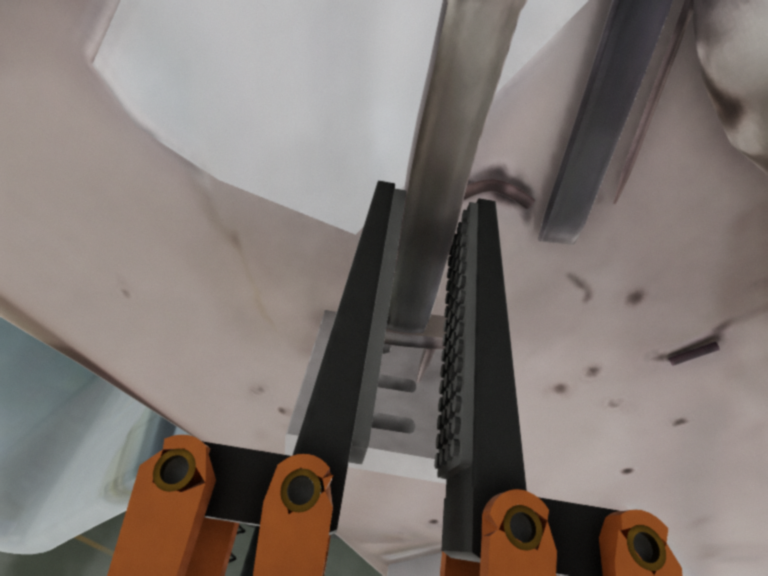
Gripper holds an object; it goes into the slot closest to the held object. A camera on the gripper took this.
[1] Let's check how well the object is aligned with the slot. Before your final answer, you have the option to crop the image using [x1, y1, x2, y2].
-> [200, 120, 570, 490]
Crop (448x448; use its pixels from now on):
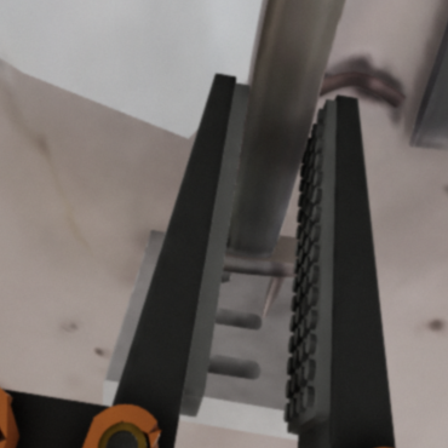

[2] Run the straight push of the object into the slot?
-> Not yet. Tilt the object's rear end 5.9 degrees away from the camera, pivoting on its leading end. Shift the object 2.8 mm left. Then slide it straight in.

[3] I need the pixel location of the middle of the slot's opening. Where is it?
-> [217, 316]

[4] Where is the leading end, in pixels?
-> [227, 311]

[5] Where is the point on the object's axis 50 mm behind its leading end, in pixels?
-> [252, 200]

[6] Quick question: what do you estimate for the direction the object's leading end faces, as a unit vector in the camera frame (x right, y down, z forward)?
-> [-0.13, 0.72, 0.68]

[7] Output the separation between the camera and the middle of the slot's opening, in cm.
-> 17.1 cm

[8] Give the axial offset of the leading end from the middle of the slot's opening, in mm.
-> 3.1 mm

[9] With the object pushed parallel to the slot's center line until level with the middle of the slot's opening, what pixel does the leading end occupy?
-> [225, 317]

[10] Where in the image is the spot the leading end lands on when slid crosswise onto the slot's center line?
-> [218, 309]

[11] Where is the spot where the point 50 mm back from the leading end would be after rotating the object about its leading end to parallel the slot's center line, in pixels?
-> [257, 189]
